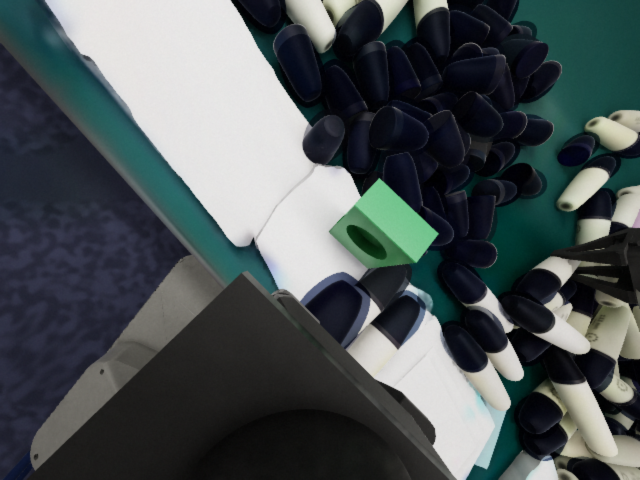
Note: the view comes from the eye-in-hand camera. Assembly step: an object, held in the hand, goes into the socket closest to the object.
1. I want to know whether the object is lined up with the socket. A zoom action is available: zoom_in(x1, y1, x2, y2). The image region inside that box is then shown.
zoom_in(290, 170, 500, 380)
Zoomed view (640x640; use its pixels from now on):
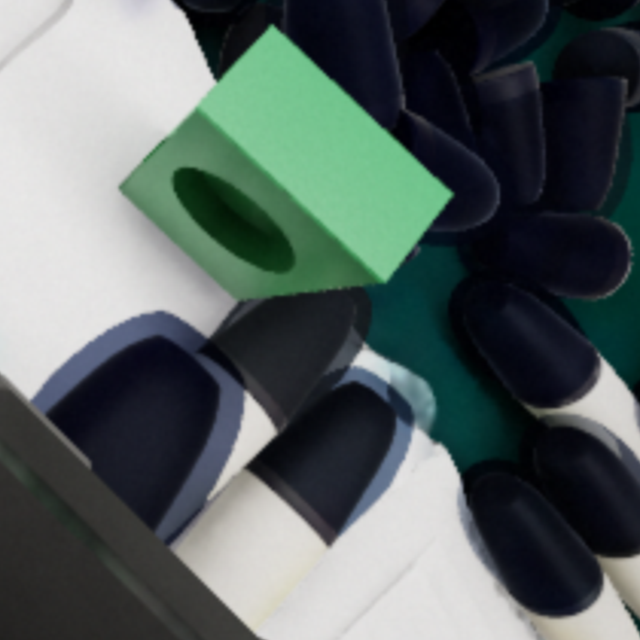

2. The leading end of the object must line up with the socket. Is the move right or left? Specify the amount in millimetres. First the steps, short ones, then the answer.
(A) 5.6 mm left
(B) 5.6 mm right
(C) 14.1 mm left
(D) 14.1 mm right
Leading end at (202, 344), socket at (230, 221)
Gap along the axis ≈ 34.8 mm
Pushed straight in, it lands at (294, 234)
Its miss has a component of 56.5 px right
Scale that way ≈ 4.02 px/mm
Offset = 56.5 / 4.02 = 14.1 mm
Final answer: C

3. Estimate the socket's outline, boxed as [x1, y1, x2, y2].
[171, 167, 294, 273]

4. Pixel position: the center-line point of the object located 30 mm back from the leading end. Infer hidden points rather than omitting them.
(115, 449)

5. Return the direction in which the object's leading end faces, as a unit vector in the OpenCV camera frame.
[0.67, -0.70, 0.26]

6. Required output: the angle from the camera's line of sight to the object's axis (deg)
77°

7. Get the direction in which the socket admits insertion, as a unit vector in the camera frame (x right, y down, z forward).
[0.66, -0.71, 0.24]
